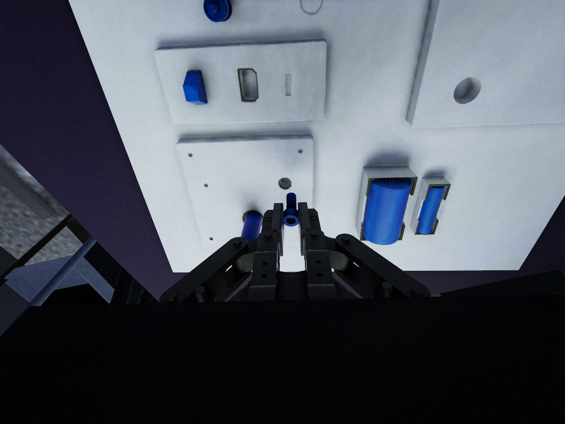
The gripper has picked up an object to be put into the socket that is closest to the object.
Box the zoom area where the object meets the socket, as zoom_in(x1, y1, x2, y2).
zoom_in(240, 140, 340, 240)
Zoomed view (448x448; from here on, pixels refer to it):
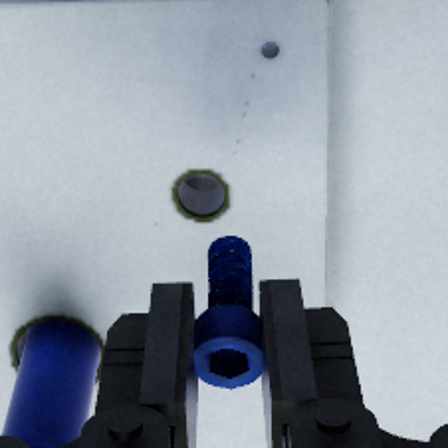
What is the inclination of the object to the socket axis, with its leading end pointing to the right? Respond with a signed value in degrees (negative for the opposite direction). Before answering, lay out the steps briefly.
Leading end at (229, 250)
20 mm back along its center line: (228, 328)
If it were straight, that would be at (228, 313)
The difference has a component of 1.4 px to the right
At about 5.97 px/mm, that's 1.4 / 5.97 = 0.2 mm
Its back end leans asin(0.2 / 20) = 1° that way, so its leading end points to the left
Final answer: -1
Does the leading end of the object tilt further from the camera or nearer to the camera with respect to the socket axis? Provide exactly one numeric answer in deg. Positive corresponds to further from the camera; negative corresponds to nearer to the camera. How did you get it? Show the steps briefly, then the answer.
Leading end at (229, 250)
20 mm back along its center line: (228, 328)
If it were straight, that would be at (228, 313)
The difference has a component of 16.4 px further from the camera
At about 4.89 px/mm, that's 16.4 / 4.89 = 3.4 mm
Its back end leans asin(3.4 / 20) = 10° that way, so its leading end points nearer to the camera
Final answer: -10
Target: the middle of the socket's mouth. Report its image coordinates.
(201, 195)
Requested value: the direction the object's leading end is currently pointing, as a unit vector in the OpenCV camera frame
[0.03, -0.70, 0.71]
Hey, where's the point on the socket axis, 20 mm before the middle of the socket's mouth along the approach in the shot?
(198, 250)
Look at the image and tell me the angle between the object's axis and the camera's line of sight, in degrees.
41
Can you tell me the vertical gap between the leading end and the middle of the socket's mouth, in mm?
20.0
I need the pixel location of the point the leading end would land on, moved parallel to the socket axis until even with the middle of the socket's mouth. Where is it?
(230, 195)
